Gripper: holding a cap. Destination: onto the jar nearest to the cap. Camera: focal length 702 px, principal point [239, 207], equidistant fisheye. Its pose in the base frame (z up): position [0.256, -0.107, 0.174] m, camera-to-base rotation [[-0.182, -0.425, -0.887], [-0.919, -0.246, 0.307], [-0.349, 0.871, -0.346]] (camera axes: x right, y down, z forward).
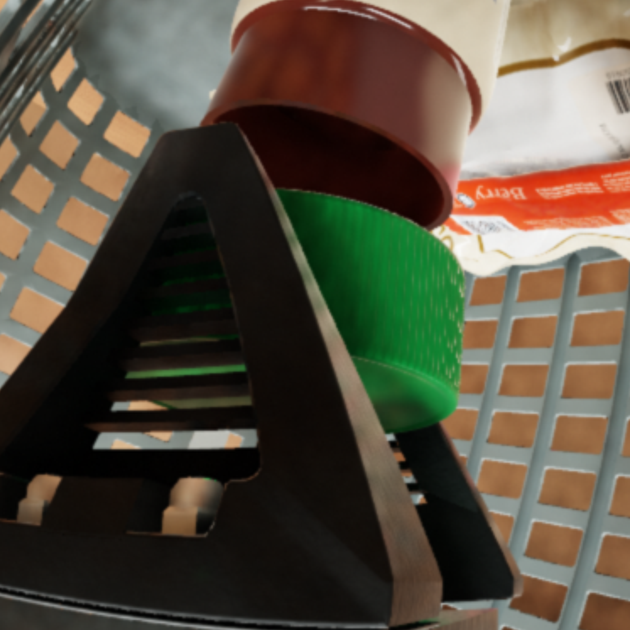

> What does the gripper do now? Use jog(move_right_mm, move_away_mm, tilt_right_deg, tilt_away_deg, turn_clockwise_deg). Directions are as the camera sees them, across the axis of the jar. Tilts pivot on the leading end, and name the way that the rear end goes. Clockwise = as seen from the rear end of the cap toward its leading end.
jog(-0.8, 8.0, -12, 8, 0)

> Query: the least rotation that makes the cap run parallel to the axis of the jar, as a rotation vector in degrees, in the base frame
[-13, -5, 0]

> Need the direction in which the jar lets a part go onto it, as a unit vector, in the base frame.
[0.00, 0.00, -1.00]

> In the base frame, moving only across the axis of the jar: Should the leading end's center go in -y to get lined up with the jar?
no

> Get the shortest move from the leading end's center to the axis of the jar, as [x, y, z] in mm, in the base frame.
[-7.7, 2.5, 0.0]

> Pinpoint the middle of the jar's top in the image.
[322, 178]

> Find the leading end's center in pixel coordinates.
[290, 277]

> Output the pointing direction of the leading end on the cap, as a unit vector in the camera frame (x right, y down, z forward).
[0.14, -0.86, 0.48]

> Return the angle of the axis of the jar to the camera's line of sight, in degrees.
65 degrees

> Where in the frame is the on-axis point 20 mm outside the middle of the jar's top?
[293, 260]

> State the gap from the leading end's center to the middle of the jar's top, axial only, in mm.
26.1 mm

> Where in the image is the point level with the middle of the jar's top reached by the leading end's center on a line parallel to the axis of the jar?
[331, 164]
